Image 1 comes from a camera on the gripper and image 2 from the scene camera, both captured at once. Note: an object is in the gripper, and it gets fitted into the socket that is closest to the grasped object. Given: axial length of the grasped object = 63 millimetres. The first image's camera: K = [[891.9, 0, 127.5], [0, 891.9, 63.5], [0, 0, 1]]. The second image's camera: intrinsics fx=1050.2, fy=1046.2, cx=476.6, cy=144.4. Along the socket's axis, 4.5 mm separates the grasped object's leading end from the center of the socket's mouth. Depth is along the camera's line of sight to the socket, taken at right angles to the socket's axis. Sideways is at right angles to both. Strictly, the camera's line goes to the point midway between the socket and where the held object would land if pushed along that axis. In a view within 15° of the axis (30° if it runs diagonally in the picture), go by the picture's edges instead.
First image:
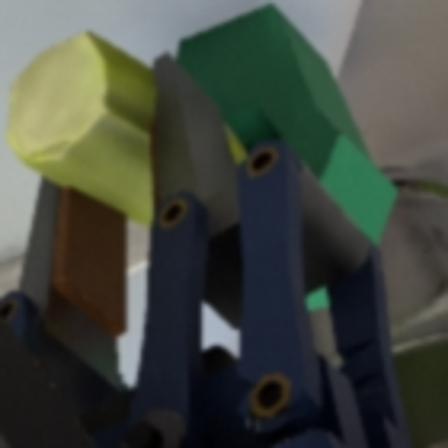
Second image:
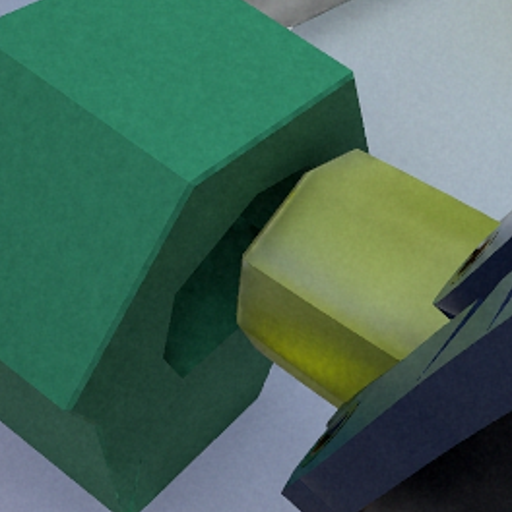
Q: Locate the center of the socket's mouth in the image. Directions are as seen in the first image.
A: [229, 168]
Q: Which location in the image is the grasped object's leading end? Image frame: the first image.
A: [203, 185]
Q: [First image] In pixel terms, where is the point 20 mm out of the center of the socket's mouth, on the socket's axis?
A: [188, 136]
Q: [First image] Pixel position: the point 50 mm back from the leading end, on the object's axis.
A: [91, 115]
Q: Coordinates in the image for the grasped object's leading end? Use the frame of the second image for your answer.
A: [301, 241]
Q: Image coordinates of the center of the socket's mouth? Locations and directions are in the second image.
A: [245, 268]
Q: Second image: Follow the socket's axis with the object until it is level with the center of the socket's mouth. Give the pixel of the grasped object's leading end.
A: [276, 224]
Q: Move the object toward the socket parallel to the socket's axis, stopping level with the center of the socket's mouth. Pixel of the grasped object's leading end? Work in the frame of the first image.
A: [212, 191]
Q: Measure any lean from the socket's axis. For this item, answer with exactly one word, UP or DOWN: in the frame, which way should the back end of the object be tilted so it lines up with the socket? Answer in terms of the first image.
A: UP
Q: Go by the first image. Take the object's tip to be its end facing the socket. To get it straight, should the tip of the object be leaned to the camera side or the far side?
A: Lean it 6° to the camera side.
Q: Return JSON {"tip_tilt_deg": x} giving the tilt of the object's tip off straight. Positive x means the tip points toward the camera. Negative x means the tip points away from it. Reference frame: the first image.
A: {"tip_tilt_deg": -6}
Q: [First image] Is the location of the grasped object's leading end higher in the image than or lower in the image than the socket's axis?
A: Lower
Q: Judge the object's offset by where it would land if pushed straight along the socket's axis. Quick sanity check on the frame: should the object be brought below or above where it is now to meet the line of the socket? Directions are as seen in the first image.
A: Above
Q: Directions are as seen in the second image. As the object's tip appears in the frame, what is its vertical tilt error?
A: Tip tilted down
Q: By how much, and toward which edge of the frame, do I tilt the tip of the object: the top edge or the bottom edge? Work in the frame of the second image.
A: 2° toward the top edge
